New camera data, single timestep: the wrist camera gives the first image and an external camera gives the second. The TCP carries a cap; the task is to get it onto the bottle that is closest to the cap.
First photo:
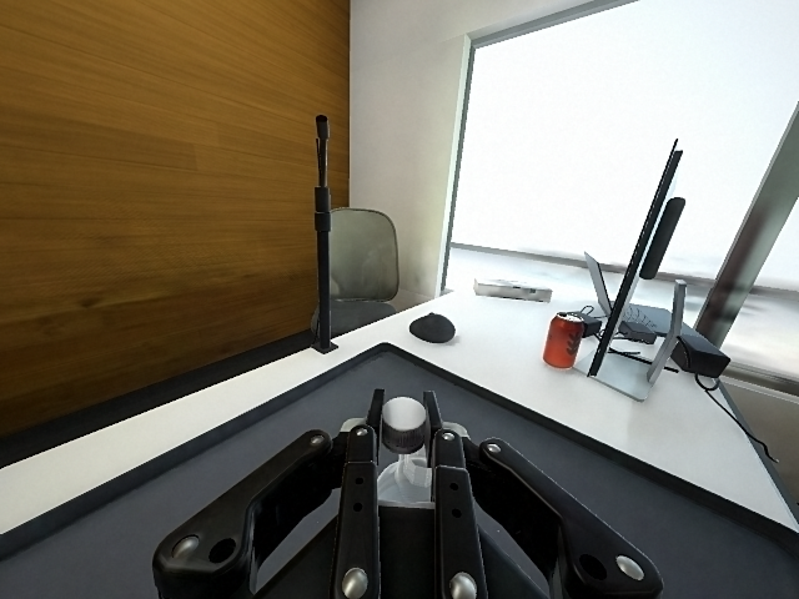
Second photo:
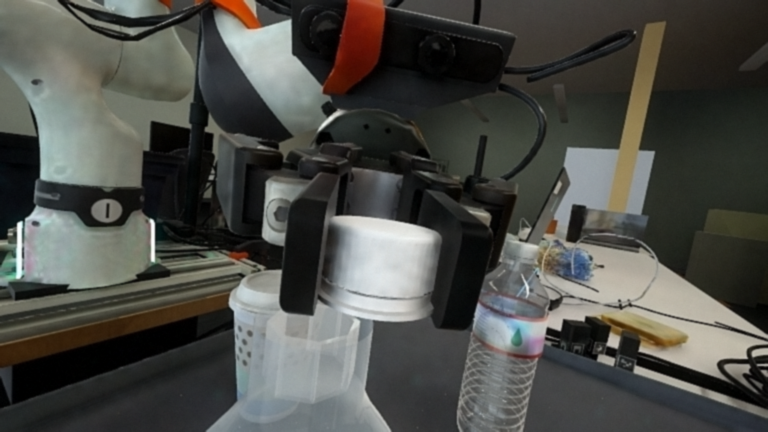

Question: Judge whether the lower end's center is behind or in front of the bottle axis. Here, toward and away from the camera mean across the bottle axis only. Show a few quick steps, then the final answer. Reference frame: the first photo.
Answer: The first photo: lower end at (402, 434), bottle at (423, 453)
The second photo: lower end at (374, 296), bottle at (315, 321)
Let g be the gap along the axis, d the offset away from the first photo's camera, and s the offset to the right in the first photo
s ≈ -13.1 mm
In the first photo it looks 7.1 mm out along the axis: 0.67 g + 0.75 d + 0.04 s = 7.1
In the second photo it looks 6.0 mm out along the axis: 0.9 g - 0.42 d + 0.08 s = 6.0
Solving: g = 8.9 mm, d = 2.2 mm
Final answer: behind
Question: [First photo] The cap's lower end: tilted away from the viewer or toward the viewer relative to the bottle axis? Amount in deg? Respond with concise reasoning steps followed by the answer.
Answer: Lower end at (402, 434)
10 mm back along its center line: (403, 420)
If it were straight, that would be at (403, 420)
The difference has a component of 0.2 px toward the viewer
At about 1.33 px/mm, that's 0.2 / 1.33 = 0.2 mm
Its top leans asin(0.2 / 10) = 1° that way, so its lower end points away from the viewer
Final answer: 1 deg away
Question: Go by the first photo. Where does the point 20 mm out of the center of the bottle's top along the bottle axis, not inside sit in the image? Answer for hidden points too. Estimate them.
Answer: (426, 425)
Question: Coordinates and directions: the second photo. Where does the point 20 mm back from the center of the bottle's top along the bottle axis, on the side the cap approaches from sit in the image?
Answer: (325, 238)
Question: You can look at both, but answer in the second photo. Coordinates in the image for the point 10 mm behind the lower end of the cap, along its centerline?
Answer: (381, 253)
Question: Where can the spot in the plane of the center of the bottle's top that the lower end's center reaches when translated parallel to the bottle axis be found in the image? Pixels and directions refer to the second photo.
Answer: (369, 333)
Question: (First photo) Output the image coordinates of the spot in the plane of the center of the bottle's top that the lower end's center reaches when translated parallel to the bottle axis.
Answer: (401, 446)
